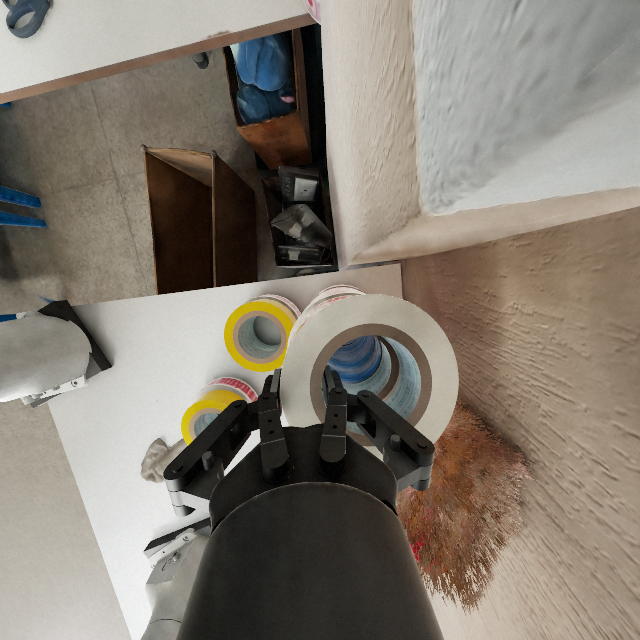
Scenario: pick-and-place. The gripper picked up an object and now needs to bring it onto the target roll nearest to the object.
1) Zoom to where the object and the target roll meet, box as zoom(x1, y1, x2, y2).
zoom(210, 220, 520, 530)
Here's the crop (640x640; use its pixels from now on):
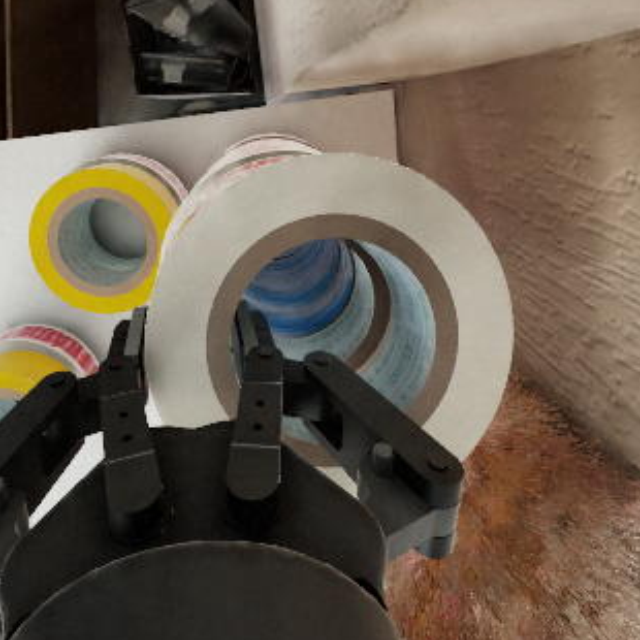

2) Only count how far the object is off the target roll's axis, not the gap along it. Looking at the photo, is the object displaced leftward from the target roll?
No

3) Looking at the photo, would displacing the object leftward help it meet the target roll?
Yes

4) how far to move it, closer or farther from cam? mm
farther, 2.5 mm

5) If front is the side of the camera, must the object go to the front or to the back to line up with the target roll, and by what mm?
To the back, 2.5 mm.

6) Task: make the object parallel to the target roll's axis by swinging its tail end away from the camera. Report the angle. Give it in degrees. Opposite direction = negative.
6

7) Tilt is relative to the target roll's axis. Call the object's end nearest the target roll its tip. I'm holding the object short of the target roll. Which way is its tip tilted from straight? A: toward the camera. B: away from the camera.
B

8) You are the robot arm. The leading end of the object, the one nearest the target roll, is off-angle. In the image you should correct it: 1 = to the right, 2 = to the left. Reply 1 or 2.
1

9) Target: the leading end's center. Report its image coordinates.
(308, 313)

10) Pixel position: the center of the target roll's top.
(293, 303)

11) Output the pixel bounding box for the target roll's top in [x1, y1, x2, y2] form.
[155, 163, 437, 430]

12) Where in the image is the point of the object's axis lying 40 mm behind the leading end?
(334, 341)

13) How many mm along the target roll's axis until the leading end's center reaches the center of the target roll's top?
Hard to tell at this size: roughly 12 to 38 mm. A closer look would settle it.

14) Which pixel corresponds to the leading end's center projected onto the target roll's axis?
(297, 321)

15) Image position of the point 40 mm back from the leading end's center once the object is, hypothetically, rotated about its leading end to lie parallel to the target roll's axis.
(320, 355)

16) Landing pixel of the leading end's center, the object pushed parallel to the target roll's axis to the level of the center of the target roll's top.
(303, 296)
